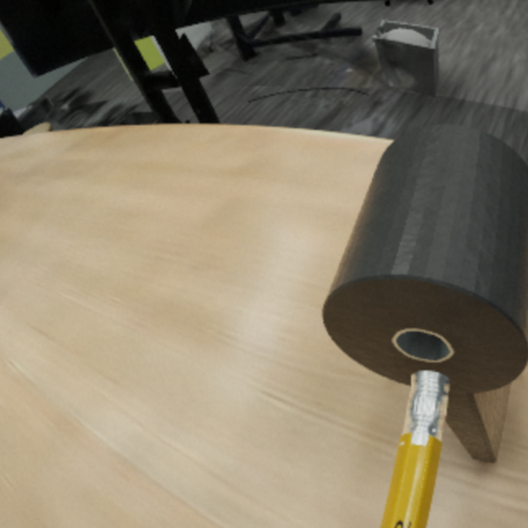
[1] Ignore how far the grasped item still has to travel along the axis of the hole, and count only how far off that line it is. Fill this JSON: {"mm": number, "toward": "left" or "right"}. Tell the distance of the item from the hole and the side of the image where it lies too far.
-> {"mm": 3.2, "toward": "right"}
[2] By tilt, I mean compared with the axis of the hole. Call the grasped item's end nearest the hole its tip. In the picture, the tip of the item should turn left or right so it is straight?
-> right
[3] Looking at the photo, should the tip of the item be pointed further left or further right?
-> It should be pointed further right.
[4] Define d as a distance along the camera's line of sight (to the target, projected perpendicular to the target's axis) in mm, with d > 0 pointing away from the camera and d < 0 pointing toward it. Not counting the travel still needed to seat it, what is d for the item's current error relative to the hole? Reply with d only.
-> -4.9
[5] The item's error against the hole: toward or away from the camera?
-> Toward
